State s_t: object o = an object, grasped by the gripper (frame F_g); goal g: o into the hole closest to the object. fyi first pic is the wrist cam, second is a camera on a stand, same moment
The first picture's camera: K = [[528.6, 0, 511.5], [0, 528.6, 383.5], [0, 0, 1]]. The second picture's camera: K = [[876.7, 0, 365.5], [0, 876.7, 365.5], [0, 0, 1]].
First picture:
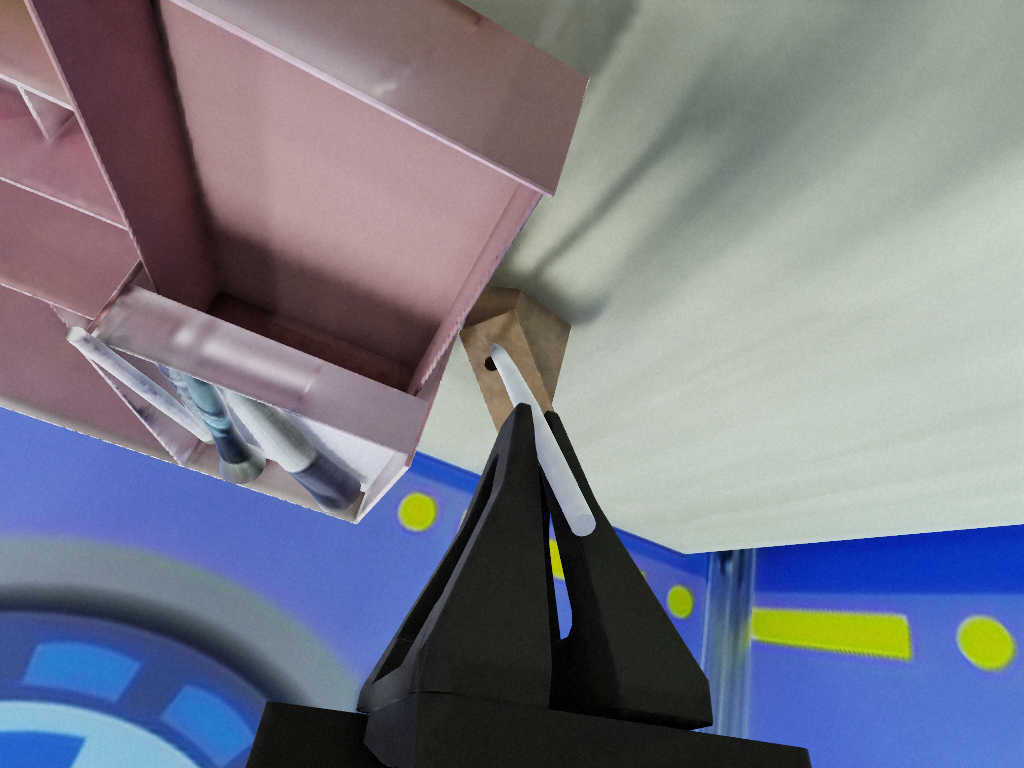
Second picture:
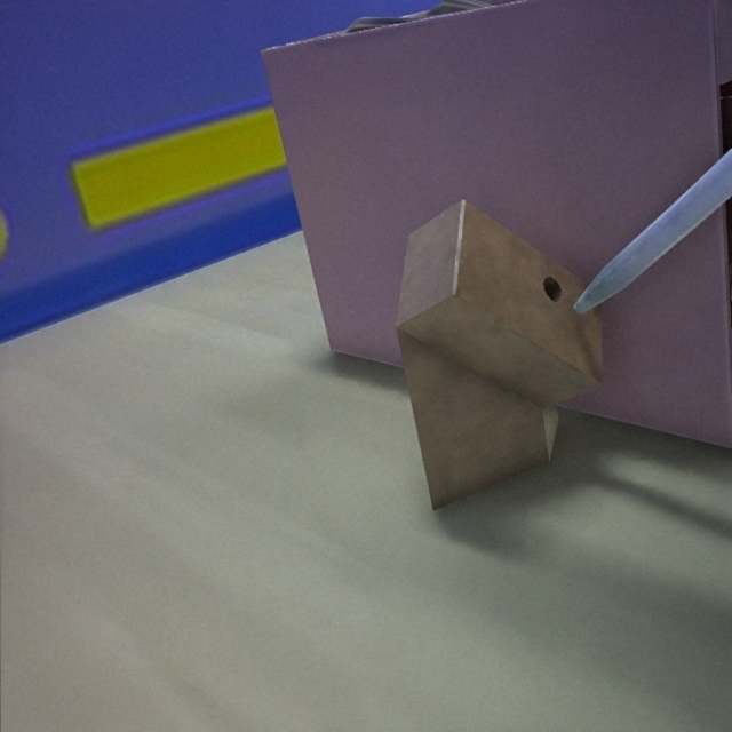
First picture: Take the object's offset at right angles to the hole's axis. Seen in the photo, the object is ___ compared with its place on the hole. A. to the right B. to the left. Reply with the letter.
A

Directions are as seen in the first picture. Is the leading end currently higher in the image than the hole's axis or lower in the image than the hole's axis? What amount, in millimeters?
higher, 7 mm

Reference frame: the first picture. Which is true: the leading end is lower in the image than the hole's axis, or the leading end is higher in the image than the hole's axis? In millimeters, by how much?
higher, 7 mm

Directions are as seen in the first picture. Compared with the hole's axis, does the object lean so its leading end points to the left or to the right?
left

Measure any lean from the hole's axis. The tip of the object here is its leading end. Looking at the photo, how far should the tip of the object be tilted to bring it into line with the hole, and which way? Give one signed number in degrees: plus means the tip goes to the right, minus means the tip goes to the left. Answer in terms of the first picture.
7°

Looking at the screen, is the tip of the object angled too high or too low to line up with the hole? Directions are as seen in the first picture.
Too high

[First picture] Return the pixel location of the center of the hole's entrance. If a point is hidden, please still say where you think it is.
(491, 363)

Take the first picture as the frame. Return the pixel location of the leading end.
(494, 346)

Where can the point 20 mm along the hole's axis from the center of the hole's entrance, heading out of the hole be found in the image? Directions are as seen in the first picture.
(491, 361)

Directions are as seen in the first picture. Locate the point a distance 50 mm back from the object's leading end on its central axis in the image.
(511, 380)

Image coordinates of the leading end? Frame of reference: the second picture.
(579, 308)

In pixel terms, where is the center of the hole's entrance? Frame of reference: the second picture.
(552, 289)

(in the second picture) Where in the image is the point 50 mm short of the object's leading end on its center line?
(718, 182)

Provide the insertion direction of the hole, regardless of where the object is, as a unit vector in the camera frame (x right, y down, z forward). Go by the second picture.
[-0.62, 0.33, 0.72]

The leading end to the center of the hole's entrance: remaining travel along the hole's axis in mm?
3 mm

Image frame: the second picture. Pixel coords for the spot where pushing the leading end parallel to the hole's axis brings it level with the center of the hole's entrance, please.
(569, 312)

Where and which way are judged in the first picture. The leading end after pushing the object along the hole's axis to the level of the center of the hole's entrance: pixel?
(494, 347)
